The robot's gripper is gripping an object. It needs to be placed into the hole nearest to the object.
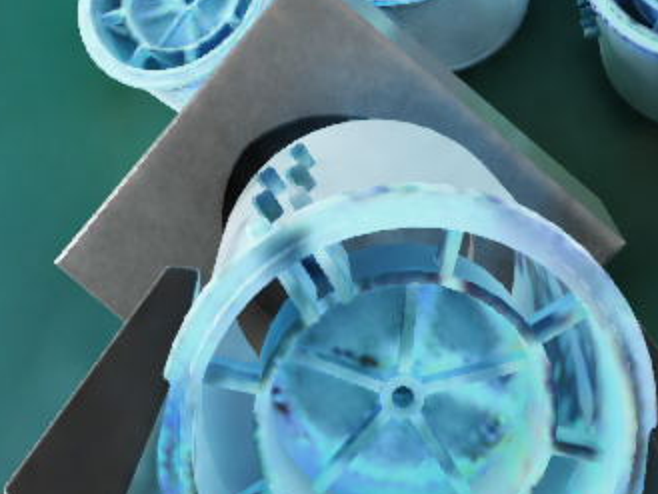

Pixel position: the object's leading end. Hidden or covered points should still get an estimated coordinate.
(372, 268)
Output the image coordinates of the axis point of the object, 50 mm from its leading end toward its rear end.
(407, 417)
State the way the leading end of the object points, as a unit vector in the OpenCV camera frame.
[-0.08, -0.11, 0.99]
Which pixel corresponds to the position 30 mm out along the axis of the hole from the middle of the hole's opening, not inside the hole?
(313, 309)
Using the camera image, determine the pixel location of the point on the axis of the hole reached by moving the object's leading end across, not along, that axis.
(318, 297)
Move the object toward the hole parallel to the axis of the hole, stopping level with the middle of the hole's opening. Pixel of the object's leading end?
(383, 223)
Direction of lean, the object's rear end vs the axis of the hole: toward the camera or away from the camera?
toward
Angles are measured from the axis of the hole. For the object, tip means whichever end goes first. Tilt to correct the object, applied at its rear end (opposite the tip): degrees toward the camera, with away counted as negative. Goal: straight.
-3.4°
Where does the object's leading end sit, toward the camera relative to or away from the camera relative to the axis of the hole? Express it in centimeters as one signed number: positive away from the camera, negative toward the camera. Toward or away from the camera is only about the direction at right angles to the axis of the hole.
-0.8
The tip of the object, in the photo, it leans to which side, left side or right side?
left
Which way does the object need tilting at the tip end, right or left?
Right
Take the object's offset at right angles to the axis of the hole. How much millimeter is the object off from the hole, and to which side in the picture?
7 mm to the right
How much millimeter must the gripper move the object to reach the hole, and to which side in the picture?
7 mm to the left
